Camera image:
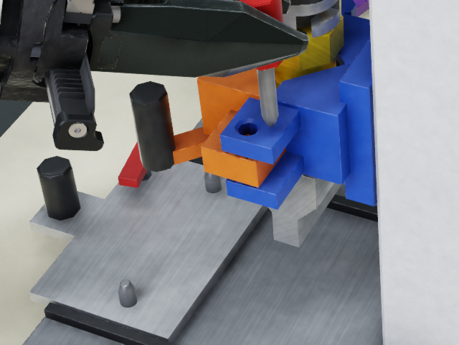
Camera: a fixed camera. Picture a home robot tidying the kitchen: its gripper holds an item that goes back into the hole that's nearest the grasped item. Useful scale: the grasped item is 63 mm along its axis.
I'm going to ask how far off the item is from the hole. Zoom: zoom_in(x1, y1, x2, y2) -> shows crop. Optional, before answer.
zoom_in(210, 40, 330, 160)
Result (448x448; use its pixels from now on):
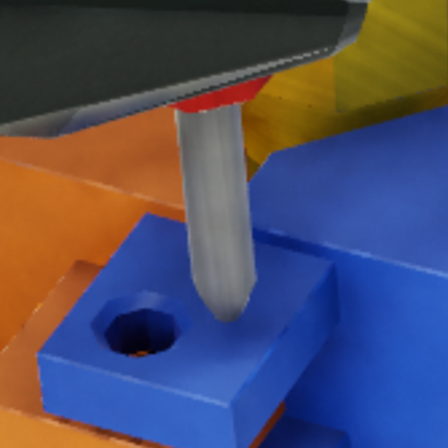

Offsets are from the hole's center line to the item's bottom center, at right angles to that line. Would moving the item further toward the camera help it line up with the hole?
No

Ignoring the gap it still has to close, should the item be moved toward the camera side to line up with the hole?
No

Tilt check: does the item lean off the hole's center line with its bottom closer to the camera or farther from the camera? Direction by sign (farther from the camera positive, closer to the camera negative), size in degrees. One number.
3

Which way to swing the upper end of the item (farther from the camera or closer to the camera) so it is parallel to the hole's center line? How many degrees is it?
3° farther
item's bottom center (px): (228, 315)
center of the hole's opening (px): (141, 324)
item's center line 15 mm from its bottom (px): (216, 204)
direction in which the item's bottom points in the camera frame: [0.09, 0.71, 0.70]
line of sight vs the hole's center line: 50°
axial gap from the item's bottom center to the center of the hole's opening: 1 mm
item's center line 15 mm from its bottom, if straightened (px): (216, 199)
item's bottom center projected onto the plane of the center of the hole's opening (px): (228, 323)
